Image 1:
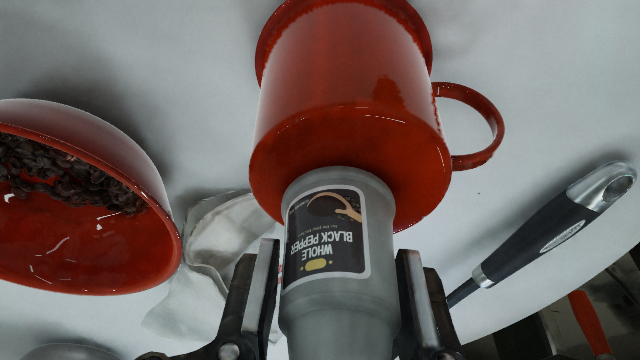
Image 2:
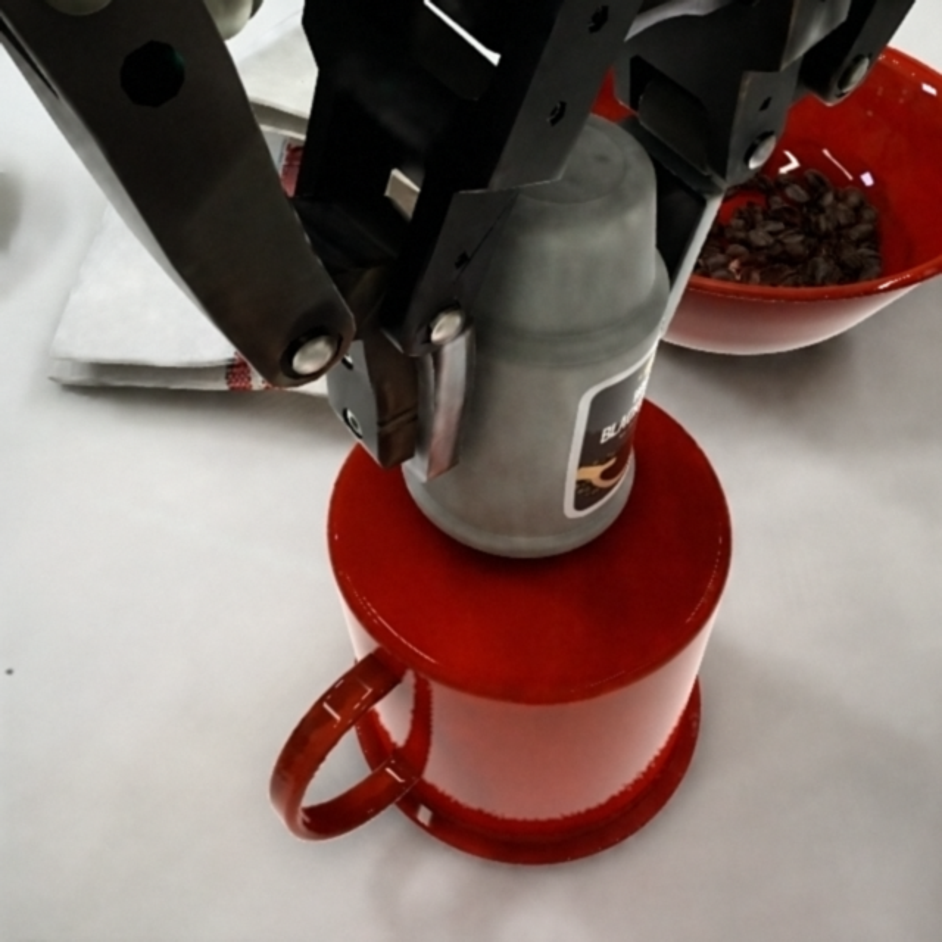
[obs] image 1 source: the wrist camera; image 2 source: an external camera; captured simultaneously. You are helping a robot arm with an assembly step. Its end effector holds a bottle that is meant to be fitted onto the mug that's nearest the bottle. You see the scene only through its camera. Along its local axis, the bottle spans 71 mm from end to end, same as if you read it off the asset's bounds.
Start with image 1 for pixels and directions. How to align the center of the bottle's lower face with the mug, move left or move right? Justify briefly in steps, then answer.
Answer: Leading end at x=337, y=206, mug at x=348, y=188
Gap along the axis ≈ 2.8 mm
Pushed straight on, it lands at x=337, y=201
Its miss has a component of 10.8 px left
Scale that way ≈ 2.52 px/mm
Offset = 10.8 / 2.52 = 4.3 mm
Answer: right
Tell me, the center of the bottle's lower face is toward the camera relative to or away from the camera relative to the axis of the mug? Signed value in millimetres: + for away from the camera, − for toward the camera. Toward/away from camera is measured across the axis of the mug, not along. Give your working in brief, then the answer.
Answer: Image 1: leading end at x=337, y=206, mug at x=348, y=188
Image 2: leading end at x=516, y=461, mug at x=530, y=504
Let g be the gap along the axis, d the offset away from image 1's camera, and s the offset to the right in image 1
s ≈ -4.3 mm
In image 1 it looks 7.2 mm out along the axis: 0.75 g + 0.66 d + 0.01 s = 7.2
In image 2 it looks -3.4 mm across the axis (right is positive): -0.78 d - 0.63 s = -3.4
Solving: g = 2.8 mm, d = 7.8 mm
Answer: 7.8
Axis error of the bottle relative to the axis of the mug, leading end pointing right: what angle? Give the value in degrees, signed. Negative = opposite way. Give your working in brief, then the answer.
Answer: Leading end at x=337, y=206
50 mm back along its center line: x=339, y=325
If it were straight, that would be at x=338, y=329
The difference has a component of 1.5 px right
At about 3.18 px/mm, that's 1.5 / 3.18 = 0.5 mm
Its back end leans asin(0.5 / 50) = 1° that way, so its leading end points left
Answer: -1
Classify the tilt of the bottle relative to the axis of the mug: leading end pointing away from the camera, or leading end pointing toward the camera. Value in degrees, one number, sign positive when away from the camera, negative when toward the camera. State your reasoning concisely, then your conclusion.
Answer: If it were straight, the bottle would be seen about 51° from end-on
It's seen about 48° from end-on
Its back end leans 51 - 48 = 3° toward the camera, so its leading end points away from the camera
Answer: 3
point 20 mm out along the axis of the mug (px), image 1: x=349, y=230
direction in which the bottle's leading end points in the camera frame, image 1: [0.02, -0.69, 0.72]
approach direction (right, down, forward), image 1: [0.03, -0.74, 0.67]
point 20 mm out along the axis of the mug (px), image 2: x=535, y=438
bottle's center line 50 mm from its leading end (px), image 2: x=539, y=271
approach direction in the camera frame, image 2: [0.01, 0.61, 0.79]
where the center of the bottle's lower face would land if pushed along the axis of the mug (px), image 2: x=516, y=469
